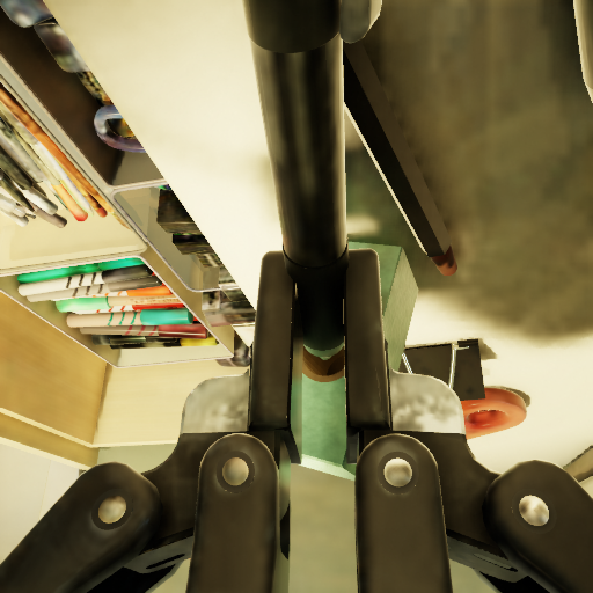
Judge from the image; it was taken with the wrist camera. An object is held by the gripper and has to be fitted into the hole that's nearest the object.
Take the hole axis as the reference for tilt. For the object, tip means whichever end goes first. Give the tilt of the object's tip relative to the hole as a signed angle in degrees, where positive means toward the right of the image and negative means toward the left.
-15°

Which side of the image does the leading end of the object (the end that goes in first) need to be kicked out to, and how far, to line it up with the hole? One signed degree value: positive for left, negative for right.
-15°

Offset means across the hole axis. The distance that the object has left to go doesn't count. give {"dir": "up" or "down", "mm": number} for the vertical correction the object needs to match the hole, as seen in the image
{"dir": "up", "mm": 2.5}

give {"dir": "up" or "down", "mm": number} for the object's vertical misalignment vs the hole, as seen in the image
{"dir": "down", "mm": 2.5}

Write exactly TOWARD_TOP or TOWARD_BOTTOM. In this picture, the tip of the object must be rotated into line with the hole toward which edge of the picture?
TOWARD_TOP

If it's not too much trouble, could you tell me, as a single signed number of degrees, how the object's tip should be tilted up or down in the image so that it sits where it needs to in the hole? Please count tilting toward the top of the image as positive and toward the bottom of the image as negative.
+7°
